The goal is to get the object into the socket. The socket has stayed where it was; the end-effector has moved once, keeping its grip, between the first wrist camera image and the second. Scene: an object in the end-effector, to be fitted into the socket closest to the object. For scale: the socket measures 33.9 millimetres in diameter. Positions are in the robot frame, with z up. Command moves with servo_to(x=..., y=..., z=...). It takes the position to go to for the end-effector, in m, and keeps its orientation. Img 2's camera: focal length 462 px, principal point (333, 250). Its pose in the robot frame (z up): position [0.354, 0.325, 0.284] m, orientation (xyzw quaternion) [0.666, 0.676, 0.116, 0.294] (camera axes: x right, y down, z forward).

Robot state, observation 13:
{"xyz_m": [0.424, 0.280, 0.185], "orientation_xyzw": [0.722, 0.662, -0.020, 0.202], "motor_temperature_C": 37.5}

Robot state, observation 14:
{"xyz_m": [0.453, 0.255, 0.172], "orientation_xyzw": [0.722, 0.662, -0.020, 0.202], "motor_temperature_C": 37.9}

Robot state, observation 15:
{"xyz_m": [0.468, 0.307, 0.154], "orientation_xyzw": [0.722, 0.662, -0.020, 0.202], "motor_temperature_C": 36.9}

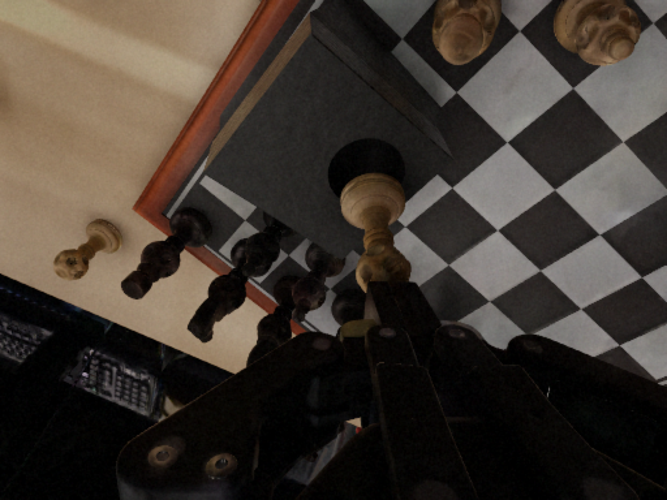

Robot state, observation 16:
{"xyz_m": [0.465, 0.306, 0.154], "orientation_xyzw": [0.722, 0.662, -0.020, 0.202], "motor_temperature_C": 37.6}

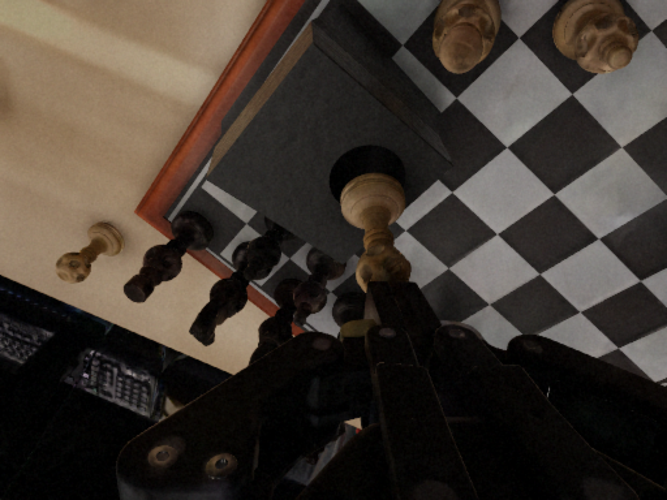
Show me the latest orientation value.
[0.722, 0.662, -0.020, 0.202]
